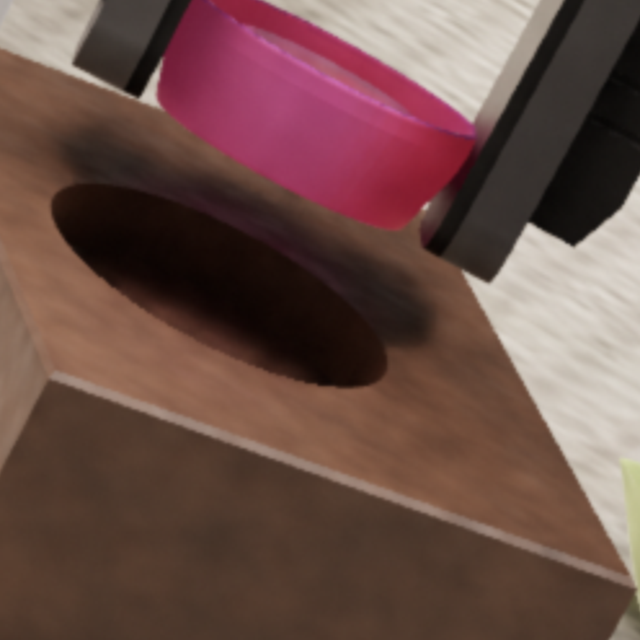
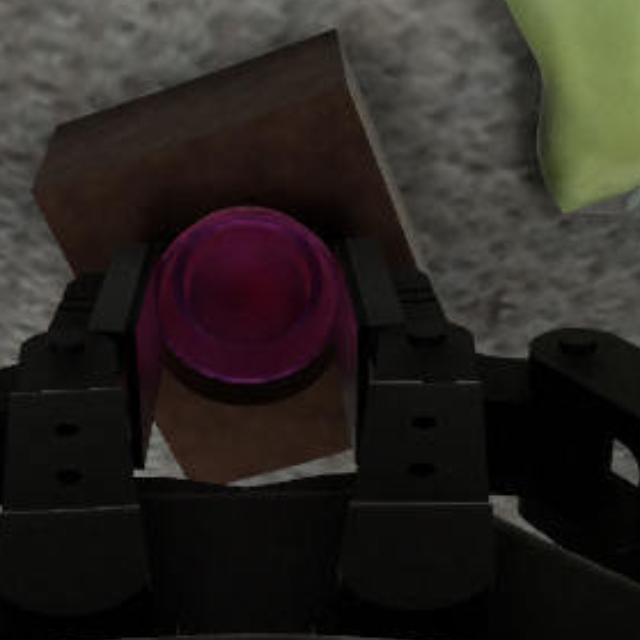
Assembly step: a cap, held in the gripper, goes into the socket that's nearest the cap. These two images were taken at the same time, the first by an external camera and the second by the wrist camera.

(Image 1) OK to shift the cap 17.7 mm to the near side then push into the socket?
Not yet. Tilt the cap's rear end 9° to the near side, pivoting on its leading end. Then make that move, and guide it straight in.
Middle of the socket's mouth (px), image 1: (220, 284)
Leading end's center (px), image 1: (278, 162)
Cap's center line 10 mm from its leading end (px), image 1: (331, 64)
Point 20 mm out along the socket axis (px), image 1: (323, 88)
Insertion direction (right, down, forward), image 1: [-0.46, 0.85, 0.27]
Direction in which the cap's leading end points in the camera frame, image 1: [-0.48, 0.87, 0.11]
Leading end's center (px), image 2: (247, 275)
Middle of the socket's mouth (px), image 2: (246, 337)
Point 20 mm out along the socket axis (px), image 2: (245, 407)
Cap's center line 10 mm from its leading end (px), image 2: (247, 300)
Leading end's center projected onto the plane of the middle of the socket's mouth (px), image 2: (247, 254)
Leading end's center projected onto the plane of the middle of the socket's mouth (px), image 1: (244, 227)
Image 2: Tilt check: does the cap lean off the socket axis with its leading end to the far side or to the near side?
Far side
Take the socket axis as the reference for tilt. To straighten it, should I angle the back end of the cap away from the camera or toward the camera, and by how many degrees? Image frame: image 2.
Away from the camera, 9 degrees
